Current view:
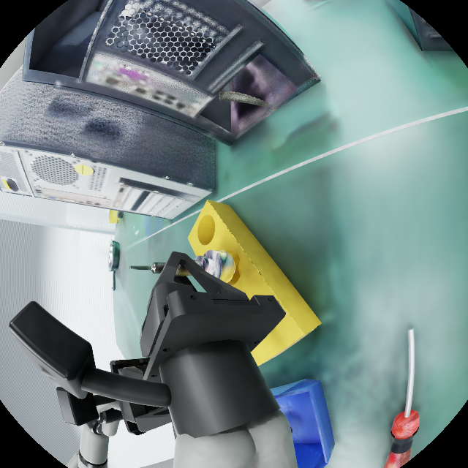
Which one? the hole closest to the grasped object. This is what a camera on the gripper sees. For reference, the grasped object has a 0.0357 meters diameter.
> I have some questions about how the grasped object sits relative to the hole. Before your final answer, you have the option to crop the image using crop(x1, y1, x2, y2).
crop(90, 170, 300, 380)
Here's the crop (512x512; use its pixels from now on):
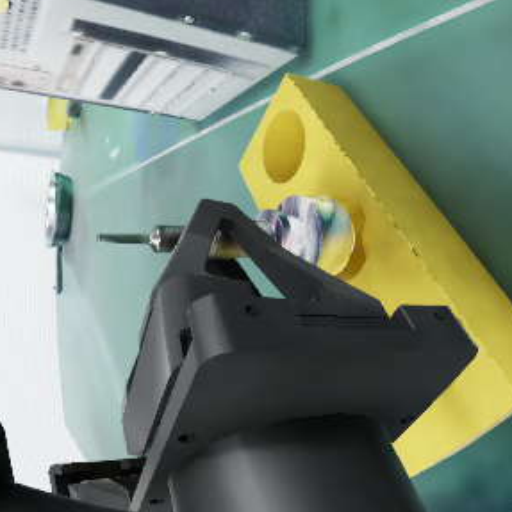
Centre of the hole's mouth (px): [338, 238]
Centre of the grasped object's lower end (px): [335, 236]
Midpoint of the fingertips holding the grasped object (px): [209, 221]
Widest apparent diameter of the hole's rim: 89 px
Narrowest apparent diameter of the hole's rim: 59 px
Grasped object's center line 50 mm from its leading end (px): [239, 238]
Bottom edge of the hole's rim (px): [338, 282]
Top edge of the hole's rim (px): [337, 193]
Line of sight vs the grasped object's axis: 48 deg
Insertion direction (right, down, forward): [0.74, 0.11, 0.67]
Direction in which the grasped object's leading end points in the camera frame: [0.72, 0.09, 0.69]
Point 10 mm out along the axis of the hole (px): [321, 238]
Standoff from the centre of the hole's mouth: 5 mm
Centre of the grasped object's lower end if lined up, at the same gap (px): [329, 238]

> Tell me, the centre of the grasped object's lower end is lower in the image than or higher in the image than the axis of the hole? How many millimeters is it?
Higher, 1 mm

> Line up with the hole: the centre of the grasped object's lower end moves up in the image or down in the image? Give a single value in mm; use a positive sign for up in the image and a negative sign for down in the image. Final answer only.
-1

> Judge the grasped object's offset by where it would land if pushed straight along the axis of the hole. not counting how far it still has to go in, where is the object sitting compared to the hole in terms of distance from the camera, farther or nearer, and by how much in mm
nearer, 4 mm

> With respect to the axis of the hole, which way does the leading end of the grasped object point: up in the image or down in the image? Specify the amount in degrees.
Up, 1 deg
